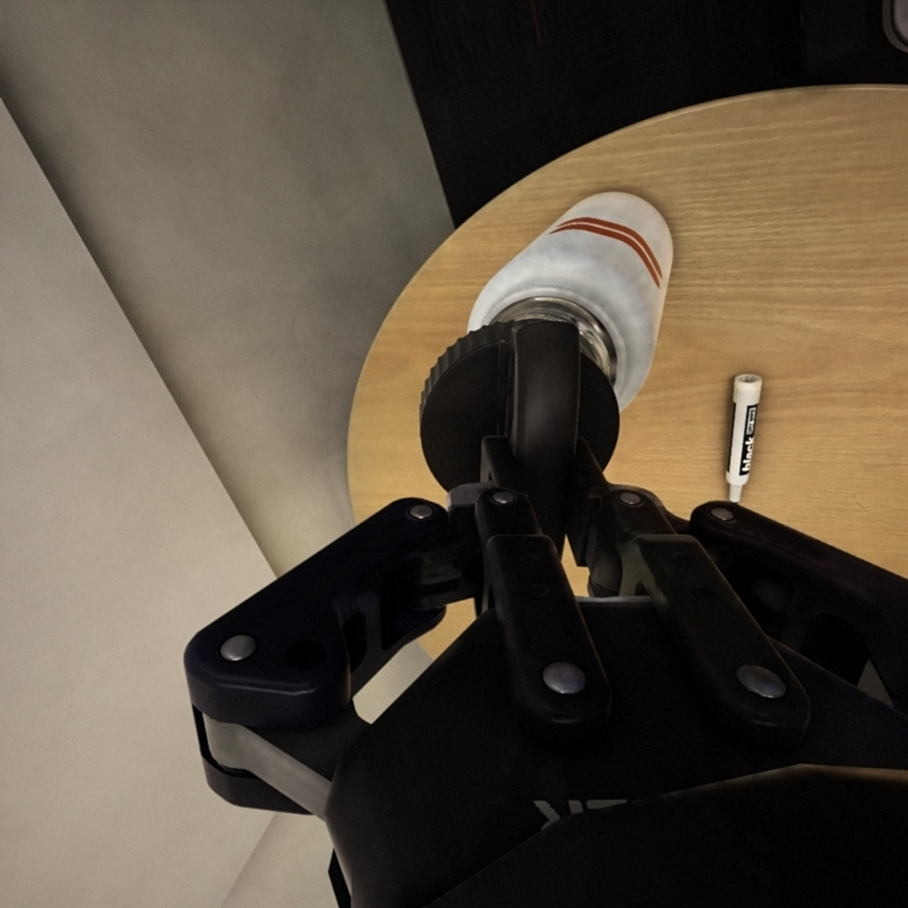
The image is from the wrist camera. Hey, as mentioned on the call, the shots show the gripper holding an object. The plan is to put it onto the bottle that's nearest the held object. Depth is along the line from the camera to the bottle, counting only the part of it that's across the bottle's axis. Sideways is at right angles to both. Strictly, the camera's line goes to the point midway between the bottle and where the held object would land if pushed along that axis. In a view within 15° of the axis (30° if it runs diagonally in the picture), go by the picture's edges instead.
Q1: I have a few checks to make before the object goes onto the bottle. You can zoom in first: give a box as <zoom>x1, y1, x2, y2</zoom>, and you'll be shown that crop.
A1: <zoom>280, 170, 690, 580</zoom>
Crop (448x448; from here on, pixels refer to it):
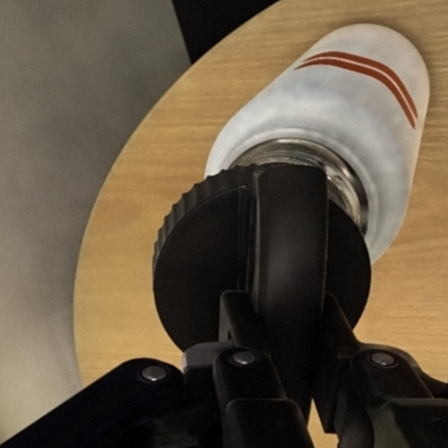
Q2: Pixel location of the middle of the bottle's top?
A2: [281, 228]
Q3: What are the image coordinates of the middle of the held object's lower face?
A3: [254, 263]
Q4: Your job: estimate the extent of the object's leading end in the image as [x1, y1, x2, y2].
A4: [152, 162, 356, 351]
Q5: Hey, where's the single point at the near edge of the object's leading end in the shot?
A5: [300, 169]
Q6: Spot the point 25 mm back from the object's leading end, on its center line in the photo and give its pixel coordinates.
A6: [264, 294]
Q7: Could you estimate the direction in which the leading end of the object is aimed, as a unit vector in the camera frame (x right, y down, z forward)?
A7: [-0.03, -0.45, 0.89]
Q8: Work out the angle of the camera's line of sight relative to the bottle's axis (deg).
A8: 27
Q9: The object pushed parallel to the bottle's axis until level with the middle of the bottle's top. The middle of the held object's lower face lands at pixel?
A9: [283, 215]
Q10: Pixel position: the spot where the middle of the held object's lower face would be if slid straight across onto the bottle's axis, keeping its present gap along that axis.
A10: [252, 277]
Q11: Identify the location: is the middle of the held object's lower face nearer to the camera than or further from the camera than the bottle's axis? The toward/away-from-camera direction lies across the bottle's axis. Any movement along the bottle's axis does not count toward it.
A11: nearer
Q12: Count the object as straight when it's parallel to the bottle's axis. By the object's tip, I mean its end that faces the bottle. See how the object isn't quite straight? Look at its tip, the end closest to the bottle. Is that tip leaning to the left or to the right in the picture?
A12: Left
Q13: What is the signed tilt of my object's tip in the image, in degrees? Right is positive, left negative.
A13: -18°
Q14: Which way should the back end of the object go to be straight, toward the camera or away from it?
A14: Away from the camera, by 14°.
